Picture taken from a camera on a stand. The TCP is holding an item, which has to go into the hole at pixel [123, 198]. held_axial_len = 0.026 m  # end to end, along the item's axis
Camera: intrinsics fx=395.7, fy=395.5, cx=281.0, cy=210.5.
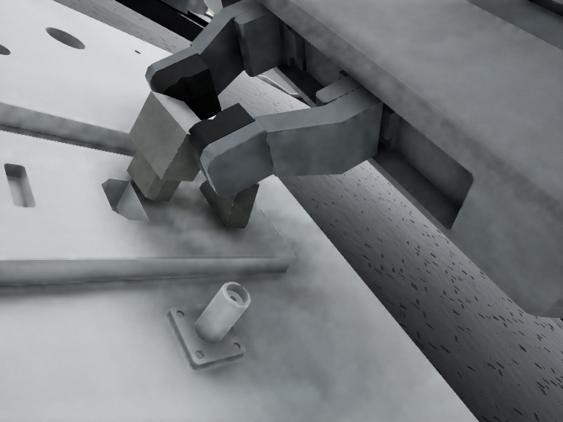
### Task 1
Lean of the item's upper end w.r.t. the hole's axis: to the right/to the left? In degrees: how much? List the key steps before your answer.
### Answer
Bottom at [146, 183]
20 mm back along its center line: [175, 133]
If it were straight, that would be at [174, 132]
The difference has a component of 1.0 px to the right
At about 3.52 px/mm, that's 1.0 / 3.52 = 0.3 mm
Its upper end leans asin(0.3 / 20) = 1° that way, so its bottom points to the left
So: Right, 1°
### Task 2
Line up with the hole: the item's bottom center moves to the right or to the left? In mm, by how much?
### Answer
Left, 3.9 mm
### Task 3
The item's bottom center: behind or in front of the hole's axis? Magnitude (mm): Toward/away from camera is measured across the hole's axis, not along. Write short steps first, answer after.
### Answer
Bottom at [146, 183], hole at [123, 198]
Gap along the axis ≈ 2.8 mm
Pushed straight in, it lands at [142, 190]
Its miss has a component of 15.5 px away from the viewer
Scale that way ≈ 1.73 px/mm
Offset = 15.5 / 1.73 = 9.0 mm
So: Behind, 9.0 mm
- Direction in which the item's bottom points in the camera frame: [-0.56, 0.73, 0.39]
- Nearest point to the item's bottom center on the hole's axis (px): [127, 191]
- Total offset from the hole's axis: 9.8 mm
